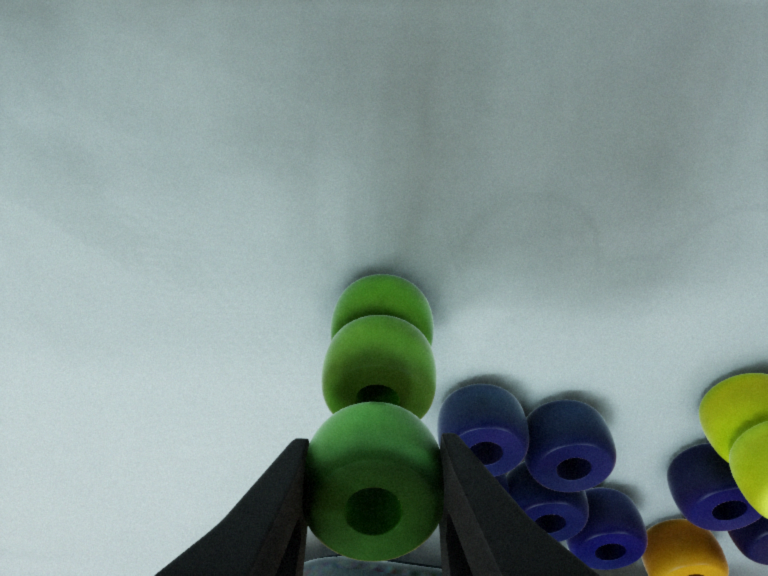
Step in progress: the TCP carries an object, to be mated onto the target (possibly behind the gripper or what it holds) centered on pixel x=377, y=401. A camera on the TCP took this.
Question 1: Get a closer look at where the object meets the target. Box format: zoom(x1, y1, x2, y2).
zoom(260, 306, 530, 576)
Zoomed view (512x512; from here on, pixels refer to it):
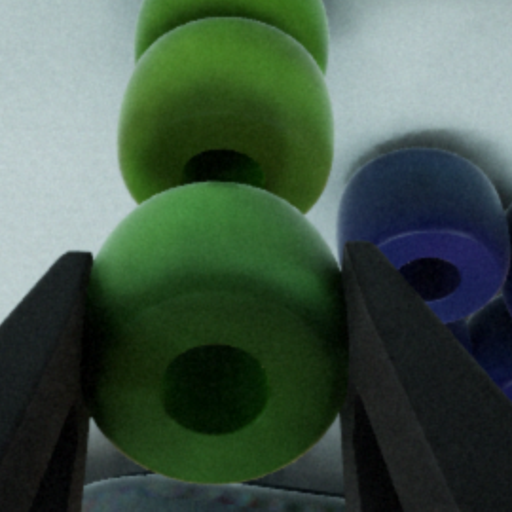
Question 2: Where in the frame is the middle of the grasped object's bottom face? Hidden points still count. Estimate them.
[215, 274]
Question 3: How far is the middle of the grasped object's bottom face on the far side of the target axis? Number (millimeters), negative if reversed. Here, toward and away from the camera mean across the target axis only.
0.2
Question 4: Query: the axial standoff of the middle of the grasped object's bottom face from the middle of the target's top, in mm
14.4
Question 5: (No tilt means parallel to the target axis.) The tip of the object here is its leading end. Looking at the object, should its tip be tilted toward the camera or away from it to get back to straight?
toward
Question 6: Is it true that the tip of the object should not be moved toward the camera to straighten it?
No
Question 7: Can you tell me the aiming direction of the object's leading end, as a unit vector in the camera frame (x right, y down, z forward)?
[-0.02, -0.32, 0.95]
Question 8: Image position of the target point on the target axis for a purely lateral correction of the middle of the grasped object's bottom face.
[216, 273]
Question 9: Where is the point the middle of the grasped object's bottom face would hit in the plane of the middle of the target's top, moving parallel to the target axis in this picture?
[221, 182]
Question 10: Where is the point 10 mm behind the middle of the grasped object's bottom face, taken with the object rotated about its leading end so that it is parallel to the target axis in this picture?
[210, 351]
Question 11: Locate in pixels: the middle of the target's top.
[222, 180]
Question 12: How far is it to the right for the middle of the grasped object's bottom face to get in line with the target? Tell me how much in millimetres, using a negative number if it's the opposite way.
0.2
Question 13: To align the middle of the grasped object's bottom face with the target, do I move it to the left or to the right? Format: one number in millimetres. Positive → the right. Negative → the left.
0.2
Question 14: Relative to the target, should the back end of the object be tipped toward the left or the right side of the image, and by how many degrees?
Toward the left side, 2 degrees
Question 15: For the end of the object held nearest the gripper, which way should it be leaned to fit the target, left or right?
left
